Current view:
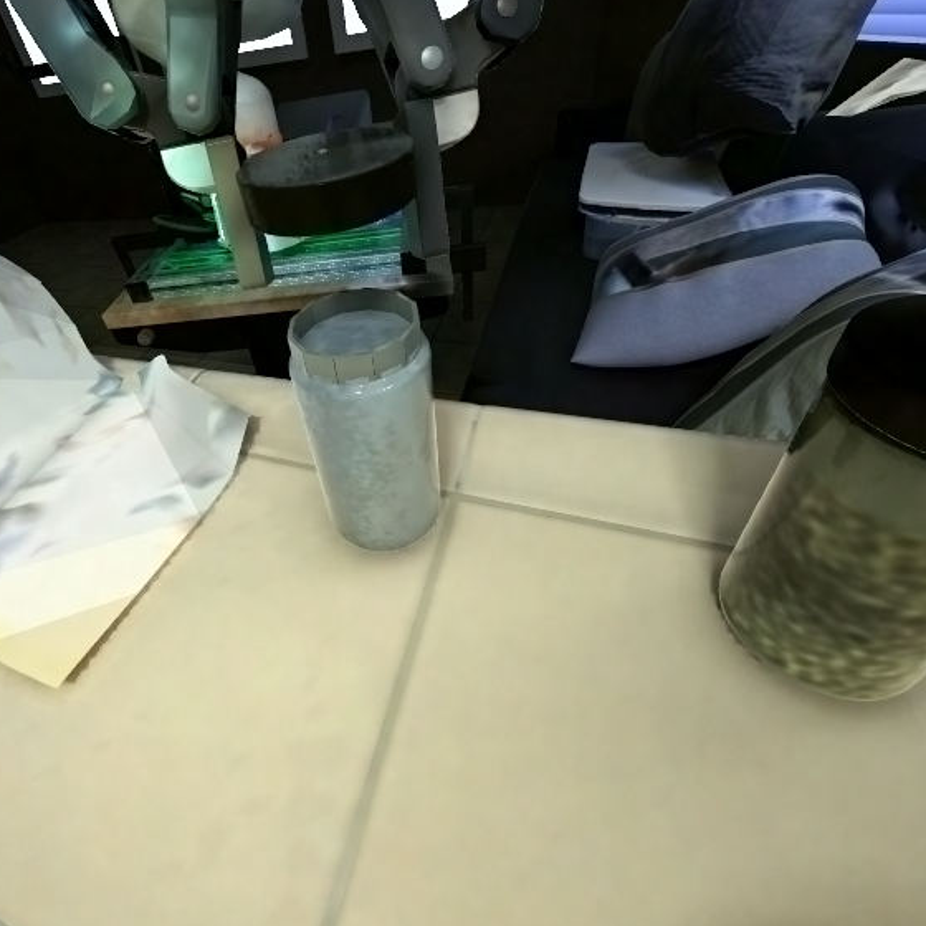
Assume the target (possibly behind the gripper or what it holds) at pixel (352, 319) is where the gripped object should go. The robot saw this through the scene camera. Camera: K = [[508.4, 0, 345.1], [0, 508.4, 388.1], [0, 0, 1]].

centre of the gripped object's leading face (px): (331, 201)
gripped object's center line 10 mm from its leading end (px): (324, 161)
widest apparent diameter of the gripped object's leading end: 171 px
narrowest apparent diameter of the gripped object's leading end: 57 px
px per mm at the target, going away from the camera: 1.8
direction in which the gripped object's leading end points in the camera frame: [0.17, 0.77, 0.62]
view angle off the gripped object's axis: 72.0 degrees

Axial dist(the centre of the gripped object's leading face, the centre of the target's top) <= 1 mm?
no
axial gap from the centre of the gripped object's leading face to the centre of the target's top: 31 mm
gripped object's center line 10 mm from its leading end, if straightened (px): (324, 161)
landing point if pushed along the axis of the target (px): (350, 307)

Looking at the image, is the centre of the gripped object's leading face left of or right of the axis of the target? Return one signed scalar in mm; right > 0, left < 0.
0

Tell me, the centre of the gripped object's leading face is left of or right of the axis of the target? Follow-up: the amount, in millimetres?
0 mm

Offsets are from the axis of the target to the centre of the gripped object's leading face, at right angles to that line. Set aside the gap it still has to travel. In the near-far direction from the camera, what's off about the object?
It's too far from the camera.

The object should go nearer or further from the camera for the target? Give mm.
Nearer, 7 mm.
